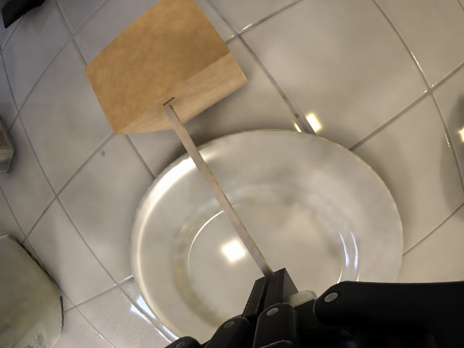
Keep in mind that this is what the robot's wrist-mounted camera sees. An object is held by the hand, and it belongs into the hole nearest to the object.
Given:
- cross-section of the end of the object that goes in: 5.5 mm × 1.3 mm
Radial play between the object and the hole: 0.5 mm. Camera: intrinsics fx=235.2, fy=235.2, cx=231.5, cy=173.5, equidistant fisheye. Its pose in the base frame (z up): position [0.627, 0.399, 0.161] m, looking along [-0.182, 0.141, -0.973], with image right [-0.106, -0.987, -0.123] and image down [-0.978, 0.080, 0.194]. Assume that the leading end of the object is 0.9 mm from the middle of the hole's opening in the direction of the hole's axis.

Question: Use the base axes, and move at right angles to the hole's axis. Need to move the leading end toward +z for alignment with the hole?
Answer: yes
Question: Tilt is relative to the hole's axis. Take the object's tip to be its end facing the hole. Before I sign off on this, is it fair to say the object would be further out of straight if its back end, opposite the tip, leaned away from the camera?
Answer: No
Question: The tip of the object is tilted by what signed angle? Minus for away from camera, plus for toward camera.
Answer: -6.5°
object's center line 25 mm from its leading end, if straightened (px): x=194, y=154
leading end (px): x=167, y=108
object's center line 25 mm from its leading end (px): x=194, y=154
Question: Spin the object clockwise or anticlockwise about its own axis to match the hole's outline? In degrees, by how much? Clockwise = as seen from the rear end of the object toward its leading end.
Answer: Can't tell exactly from this view: probably between 61.0° clockwise and 22.0° clockwise. A closer look or another angle would help.
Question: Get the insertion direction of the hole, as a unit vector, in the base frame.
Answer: [0.91, 0.42, 0.00]
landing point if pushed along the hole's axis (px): x=166, y=106
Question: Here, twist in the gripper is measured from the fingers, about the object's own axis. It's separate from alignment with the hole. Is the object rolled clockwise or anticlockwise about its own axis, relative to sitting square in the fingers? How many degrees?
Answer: Hard to tell from this view: probably between 2.0° anticlockwise and 40.0° anticlockwise. A closer look or another angle would help.
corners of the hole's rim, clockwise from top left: x=161, y=105, x=173, y=97, x=175, y=97, x=163, y=105
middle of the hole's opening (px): x=168, y=101
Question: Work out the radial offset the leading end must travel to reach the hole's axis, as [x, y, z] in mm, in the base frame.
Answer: [1.4, -3.0, 4.4]
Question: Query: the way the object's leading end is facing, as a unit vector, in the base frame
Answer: [0.89, 0.44, -0.11]
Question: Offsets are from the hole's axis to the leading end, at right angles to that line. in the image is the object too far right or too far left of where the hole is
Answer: too far left
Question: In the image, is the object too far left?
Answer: Yes
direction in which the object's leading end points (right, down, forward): [-0.52, -0.86, 0.01]
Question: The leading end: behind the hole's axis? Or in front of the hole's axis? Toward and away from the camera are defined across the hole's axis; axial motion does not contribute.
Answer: behind
